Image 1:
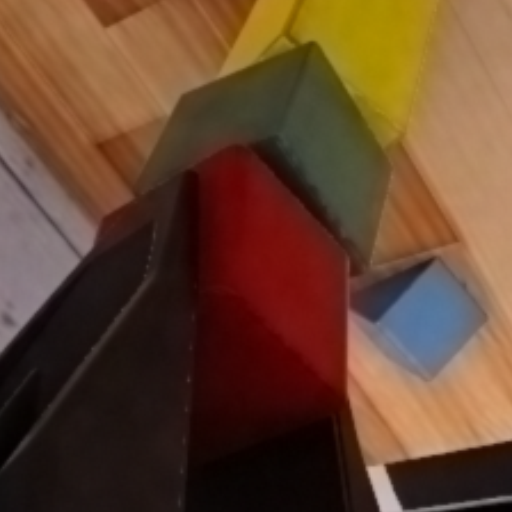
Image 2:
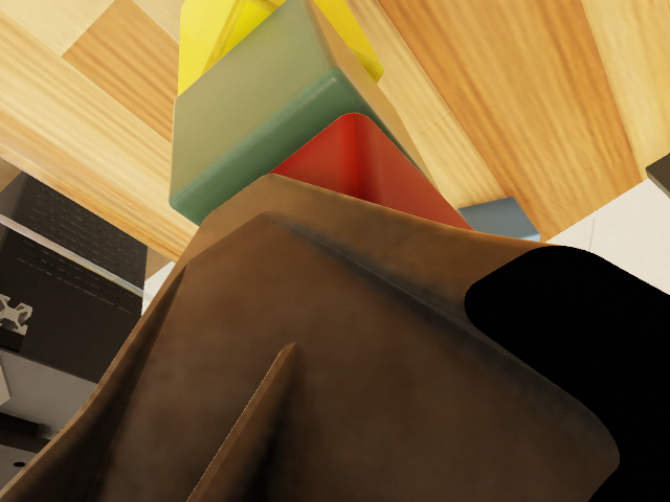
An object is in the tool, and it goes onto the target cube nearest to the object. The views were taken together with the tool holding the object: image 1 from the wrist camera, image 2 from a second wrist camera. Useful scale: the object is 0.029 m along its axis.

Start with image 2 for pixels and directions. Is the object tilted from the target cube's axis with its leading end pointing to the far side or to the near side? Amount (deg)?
far side, 3 degrees

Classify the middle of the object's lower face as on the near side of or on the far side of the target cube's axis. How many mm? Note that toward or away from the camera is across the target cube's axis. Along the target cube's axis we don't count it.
far side, 2.5 mm

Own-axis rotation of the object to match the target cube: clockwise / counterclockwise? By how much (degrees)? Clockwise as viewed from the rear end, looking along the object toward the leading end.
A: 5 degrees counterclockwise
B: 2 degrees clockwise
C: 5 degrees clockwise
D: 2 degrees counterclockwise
C

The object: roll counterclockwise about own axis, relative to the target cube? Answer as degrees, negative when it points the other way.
5

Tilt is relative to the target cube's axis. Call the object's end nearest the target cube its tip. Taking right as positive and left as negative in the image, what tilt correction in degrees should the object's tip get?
-10°

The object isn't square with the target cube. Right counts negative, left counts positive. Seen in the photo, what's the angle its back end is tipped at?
10°
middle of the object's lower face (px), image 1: (223, 240)
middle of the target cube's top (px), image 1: (248, 233)
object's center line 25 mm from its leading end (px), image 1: (208, 363)
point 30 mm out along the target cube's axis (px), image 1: (196, 369)
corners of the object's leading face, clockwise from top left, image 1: (91, 220), (240, 135), (355, 259), (209, 328)
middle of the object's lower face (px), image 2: (342, 238)
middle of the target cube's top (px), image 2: (316, 206)
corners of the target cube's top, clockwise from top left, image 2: (162, 207), (338, 65), (450, 205), (301, 301)
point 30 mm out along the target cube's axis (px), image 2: (364, 393)
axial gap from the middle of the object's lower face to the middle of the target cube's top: 5.0 mm
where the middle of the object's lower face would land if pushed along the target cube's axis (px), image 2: (336, 214)
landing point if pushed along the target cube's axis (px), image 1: (231, 219)
